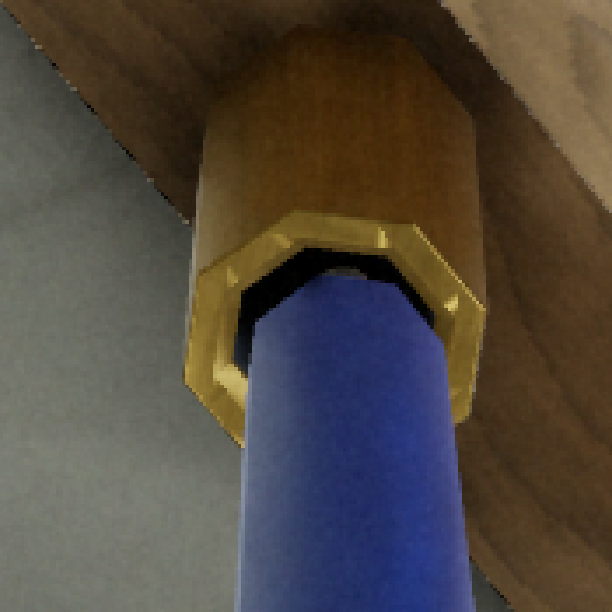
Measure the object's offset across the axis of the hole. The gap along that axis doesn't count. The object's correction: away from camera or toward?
Away from the camera.

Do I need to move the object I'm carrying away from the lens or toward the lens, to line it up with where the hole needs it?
I need to move it away from the lens.

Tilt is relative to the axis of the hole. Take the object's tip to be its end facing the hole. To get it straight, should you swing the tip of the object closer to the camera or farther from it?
closer

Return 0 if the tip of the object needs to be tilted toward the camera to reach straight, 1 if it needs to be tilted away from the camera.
0
